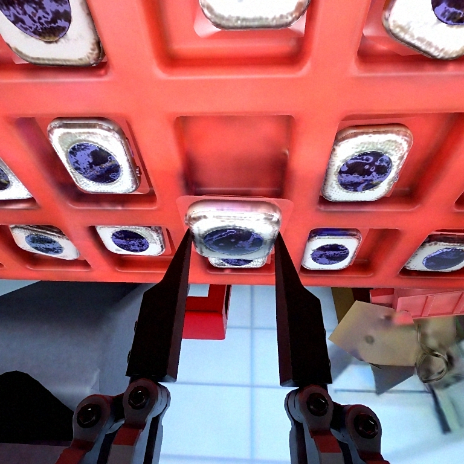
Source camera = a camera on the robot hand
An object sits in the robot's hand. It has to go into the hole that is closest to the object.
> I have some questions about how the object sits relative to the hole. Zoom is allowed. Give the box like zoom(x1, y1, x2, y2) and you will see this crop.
zoom(140, 20, 410, 290)
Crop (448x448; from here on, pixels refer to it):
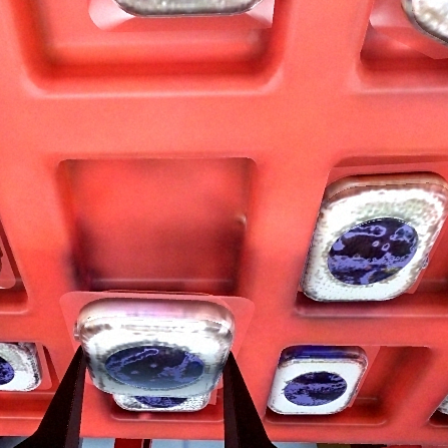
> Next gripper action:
Swing the object's rear end 11 degrees closer to the camera, pivoting on its leading end. Roll it 4 degrees counterclockwise, as seen from its rear end. Move the object 5.9 mm closer to the camera. Then slide it straight in.
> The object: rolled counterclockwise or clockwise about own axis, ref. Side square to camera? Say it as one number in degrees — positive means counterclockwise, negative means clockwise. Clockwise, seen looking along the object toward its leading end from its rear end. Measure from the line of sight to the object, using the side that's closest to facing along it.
0
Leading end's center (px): [156, 336]
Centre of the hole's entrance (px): [158, 247]
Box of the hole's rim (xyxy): [42, 153, 269, 313]
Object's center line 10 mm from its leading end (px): [154, 369]
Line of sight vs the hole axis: 38 degrees
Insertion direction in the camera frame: [0.04, -0.78, 0.63]
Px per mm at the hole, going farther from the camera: 2.6
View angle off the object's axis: 60 degrees
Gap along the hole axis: 30.9 mm
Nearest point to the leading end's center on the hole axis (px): [154, 321]
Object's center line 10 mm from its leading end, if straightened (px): [154, 365]
